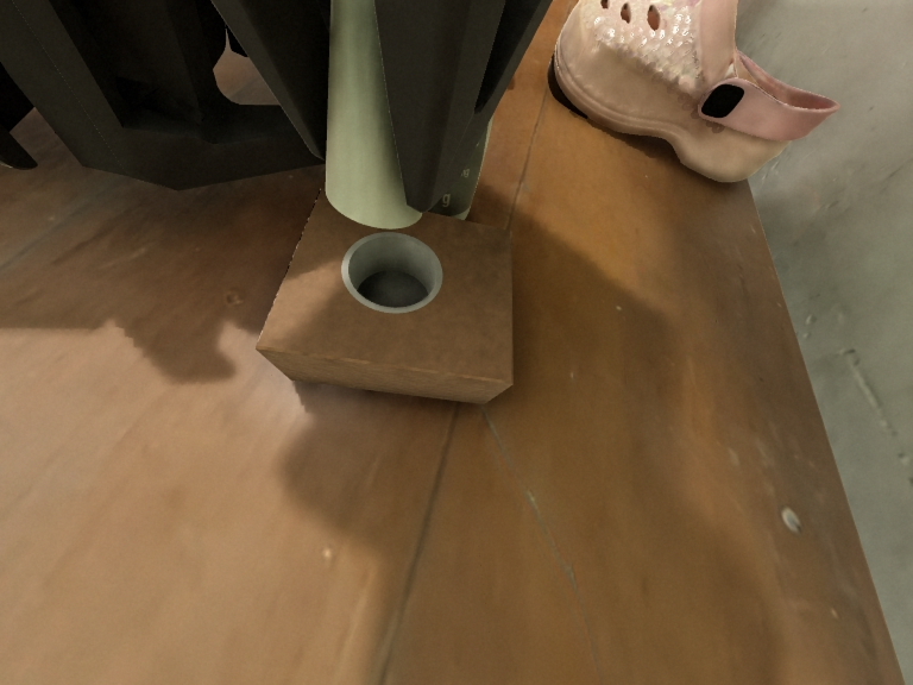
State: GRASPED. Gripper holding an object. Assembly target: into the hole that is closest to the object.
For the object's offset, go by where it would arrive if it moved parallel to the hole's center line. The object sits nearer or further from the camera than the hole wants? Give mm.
Nearer, 2.6 mm.
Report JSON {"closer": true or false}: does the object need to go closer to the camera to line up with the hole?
{"closer": false}
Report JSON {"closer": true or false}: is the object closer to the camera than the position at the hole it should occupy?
{"closer": true}
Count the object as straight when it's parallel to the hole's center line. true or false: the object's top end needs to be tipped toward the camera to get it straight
true
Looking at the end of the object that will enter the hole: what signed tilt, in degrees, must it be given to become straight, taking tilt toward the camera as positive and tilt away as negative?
-11°
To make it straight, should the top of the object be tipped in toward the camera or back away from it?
It should be tipped 11 degrees in toward the camera.
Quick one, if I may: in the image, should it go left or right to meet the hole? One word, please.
right
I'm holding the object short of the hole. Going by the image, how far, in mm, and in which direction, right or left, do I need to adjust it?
3.5 mm, right
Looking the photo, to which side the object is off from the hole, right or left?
Left
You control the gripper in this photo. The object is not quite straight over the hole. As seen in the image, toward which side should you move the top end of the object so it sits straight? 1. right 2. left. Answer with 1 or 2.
2
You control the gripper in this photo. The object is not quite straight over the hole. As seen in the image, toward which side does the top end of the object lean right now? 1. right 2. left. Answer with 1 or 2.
1
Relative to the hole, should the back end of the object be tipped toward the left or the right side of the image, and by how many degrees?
Toward the left side, 7 degrees
